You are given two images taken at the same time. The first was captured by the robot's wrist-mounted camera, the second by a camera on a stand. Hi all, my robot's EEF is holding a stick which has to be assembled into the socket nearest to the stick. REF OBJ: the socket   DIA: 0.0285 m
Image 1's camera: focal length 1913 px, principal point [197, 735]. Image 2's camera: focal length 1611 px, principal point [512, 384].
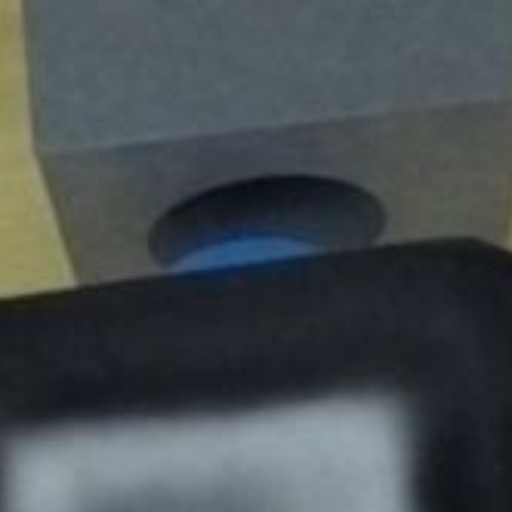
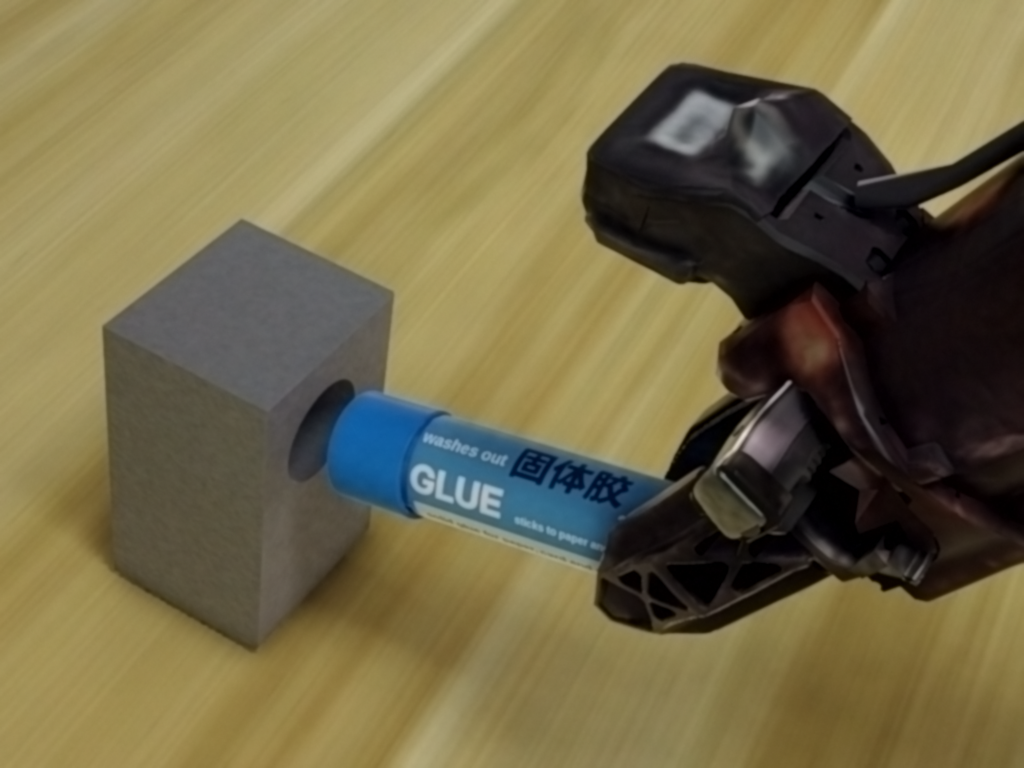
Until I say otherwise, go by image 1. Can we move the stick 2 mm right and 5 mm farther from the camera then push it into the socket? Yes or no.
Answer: No. Tilt the stick's rear end 14.3° farther from the camera, pivoting on its leading end. Then make that move, and guide it straight in.
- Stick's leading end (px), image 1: [255, 312]
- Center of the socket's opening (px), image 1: [267, 233]
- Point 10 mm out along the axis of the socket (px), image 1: [275, 311]
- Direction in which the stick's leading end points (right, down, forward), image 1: [-0.05, -0.90, 0.44]
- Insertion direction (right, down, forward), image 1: [-0.09, -0.98, 0.20]
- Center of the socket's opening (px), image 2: [322, 431]
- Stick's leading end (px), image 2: [359, 443]
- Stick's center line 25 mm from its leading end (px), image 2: [446, 470]
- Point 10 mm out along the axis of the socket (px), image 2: [356, 448]
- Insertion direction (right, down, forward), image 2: [-0.86, -0.42, 0.29]
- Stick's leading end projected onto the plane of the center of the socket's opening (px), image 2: [317, 421]
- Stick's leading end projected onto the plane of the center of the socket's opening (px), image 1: [244, 215]
